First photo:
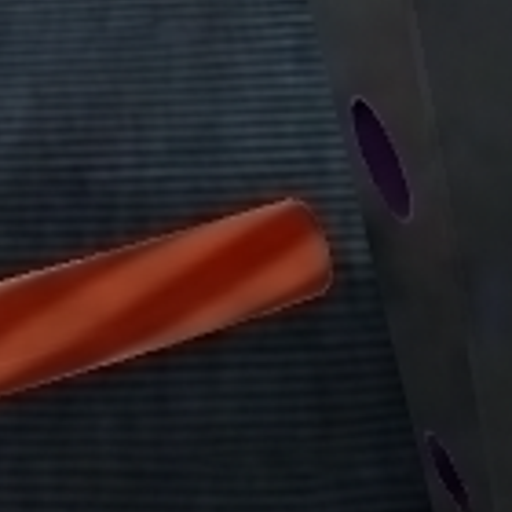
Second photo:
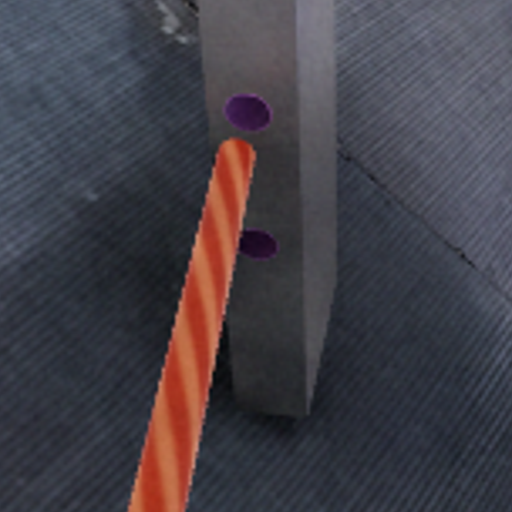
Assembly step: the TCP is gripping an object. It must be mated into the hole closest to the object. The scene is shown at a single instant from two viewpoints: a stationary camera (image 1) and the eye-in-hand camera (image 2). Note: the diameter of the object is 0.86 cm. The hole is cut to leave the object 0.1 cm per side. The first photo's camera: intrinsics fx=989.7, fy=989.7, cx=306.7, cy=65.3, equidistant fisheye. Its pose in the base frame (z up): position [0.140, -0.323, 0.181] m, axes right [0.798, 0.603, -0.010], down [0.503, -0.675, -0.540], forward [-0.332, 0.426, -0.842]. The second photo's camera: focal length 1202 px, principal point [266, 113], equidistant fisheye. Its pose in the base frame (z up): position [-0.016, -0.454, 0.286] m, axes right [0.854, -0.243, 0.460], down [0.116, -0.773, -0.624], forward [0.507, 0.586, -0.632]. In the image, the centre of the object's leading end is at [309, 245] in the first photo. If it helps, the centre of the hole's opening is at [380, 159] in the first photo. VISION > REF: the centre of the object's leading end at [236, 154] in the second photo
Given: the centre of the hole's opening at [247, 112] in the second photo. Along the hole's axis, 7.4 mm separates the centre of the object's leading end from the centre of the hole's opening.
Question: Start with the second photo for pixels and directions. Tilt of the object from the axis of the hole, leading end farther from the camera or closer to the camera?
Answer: farther

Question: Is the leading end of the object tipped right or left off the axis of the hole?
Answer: left

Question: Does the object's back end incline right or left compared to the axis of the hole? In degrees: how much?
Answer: right, 3°

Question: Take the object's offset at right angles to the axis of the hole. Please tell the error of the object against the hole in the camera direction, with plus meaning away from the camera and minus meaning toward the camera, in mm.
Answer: +7 mm

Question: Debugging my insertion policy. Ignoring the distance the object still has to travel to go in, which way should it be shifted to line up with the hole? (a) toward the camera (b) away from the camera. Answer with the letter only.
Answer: a
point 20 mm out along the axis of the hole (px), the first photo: [151, 253]
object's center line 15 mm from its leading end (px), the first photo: [143, 297]
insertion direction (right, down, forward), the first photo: [0.91, -0.35, 0.22]
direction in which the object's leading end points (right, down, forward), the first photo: [0.89, -0.22, 0.40]
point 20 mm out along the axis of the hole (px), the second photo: [229, 169]
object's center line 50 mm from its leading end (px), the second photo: [208, 279]
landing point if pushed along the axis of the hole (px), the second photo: [243, 133]
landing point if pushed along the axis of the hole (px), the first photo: [386, 212]
